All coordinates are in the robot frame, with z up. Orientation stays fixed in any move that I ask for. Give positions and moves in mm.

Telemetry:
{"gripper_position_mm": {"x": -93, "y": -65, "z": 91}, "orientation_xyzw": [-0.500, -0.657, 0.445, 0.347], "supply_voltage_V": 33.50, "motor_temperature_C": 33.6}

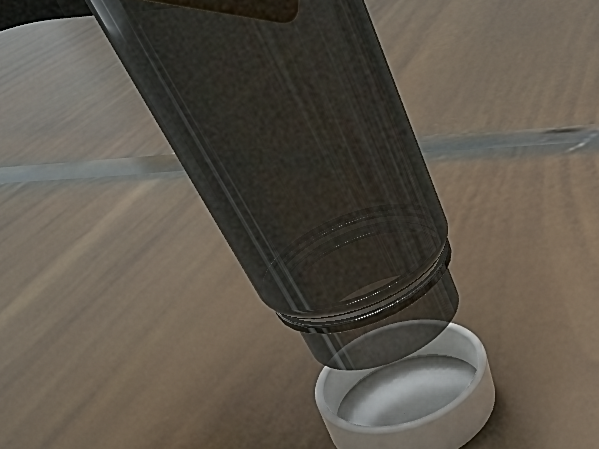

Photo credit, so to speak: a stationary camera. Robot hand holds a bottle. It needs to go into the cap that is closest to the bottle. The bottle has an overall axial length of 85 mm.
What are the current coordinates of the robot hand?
{"x": -93, "y": -65, "z": 91}

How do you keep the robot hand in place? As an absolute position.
{"x": -93, "y": -65, "z": 91}
